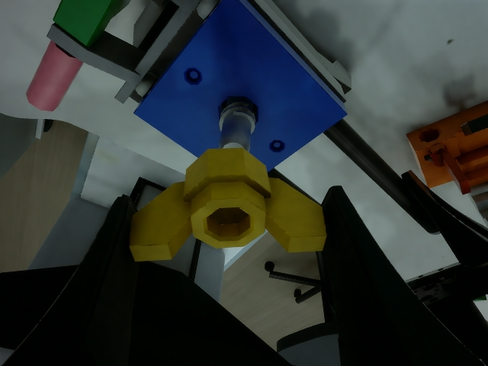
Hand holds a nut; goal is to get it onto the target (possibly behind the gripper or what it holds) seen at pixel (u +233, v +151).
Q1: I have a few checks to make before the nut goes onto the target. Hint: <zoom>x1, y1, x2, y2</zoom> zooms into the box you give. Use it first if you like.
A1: <zoom>160, 100, 350, 290</zoom>
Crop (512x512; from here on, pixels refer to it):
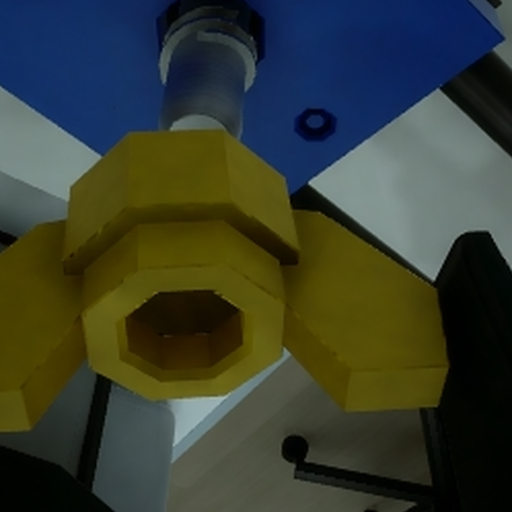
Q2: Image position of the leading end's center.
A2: (179, 213)
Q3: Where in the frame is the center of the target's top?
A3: (198, 139)
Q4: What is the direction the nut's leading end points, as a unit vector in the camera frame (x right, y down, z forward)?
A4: [-0.07, -0.66, 0.75]
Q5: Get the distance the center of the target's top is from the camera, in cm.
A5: 15.9 cm
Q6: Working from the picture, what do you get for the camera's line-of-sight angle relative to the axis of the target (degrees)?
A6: 39
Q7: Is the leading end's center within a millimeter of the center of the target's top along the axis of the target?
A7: no
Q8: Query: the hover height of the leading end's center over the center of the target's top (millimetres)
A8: 23.4
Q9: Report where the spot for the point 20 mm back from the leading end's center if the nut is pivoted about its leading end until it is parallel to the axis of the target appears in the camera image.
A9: (166, 306)
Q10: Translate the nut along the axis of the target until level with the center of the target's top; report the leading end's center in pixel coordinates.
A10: (191, 126)
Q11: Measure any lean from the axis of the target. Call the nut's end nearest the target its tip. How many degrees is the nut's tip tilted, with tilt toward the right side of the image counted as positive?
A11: -7°
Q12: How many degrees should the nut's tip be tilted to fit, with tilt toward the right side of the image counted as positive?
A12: 7°
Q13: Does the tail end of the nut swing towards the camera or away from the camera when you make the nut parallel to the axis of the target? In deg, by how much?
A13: 4° away
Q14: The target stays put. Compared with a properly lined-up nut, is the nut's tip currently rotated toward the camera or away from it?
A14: The tip is rotated 4° away from the camera.
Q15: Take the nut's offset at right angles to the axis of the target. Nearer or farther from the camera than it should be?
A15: nearer
